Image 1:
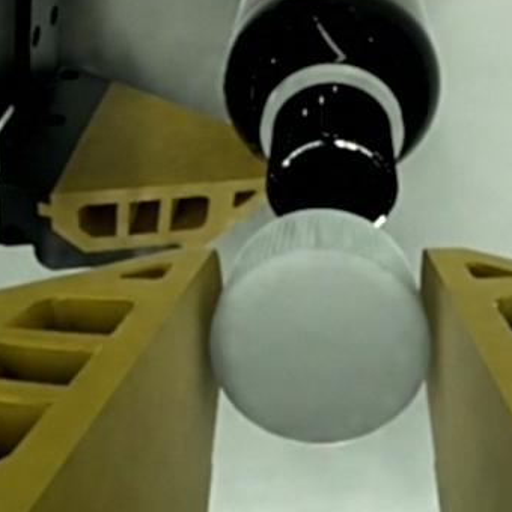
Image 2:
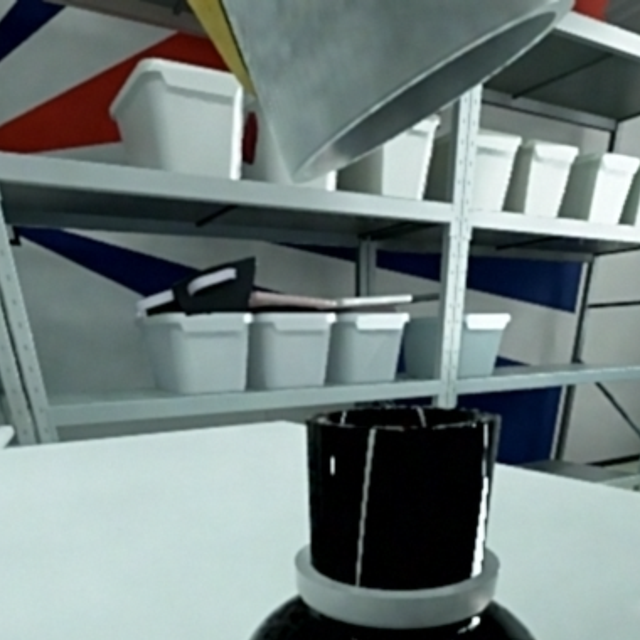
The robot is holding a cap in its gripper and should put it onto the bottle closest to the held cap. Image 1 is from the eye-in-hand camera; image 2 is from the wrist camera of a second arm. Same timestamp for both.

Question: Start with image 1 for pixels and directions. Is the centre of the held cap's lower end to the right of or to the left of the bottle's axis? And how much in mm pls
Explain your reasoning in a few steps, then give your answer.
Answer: Leading end at [321, 300], bottle at [332, 189]
Gap along the axis ≈ 27.6 mm
Pushed straight on, it lands at [322, 189]
Its miss has a component of 9.4 px to the left
Scale that way ≈ 5.76 px/mm
Offset = 9.4 / 5.76 = 1.6 mm
Answer: 1.6 mm left

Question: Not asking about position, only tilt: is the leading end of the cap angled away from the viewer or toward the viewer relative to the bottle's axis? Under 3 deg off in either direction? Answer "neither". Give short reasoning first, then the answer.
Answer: If it were straight, the cap would be seen about 44° from end-on
It's seen about 20° from end-on
Its back end leans 44 - 20 = 24° toward the viewer, so its leading end points away from the viewer
Answer: away
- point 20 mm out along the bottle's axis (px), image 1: [332, 265]
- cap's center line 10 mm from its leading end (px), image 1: [320, 326]
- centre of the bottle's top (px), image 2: [401, 416]
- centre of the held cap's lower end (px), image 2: [420, 104]
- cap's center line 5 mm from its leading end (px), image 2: [401, 34]
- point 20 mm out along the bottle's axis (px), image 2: [410, 209]
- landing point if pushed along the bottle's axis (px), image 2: [405, 418]

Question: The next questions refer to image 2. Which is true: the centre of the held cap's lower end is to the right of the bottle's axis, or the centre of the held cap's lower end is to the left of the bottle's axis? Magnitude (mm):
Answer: 0.5 mm right

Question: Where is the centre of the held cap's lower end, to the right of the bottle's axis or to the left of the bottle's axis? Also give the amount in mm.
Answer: 0.5 mm right

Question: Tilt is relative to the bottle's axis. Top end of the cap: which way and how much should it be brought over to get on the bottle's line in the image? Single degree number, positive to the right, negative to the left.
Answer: 23°

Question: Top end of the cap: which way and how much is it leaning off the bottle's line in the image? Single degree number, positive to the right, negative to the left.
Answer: -23°
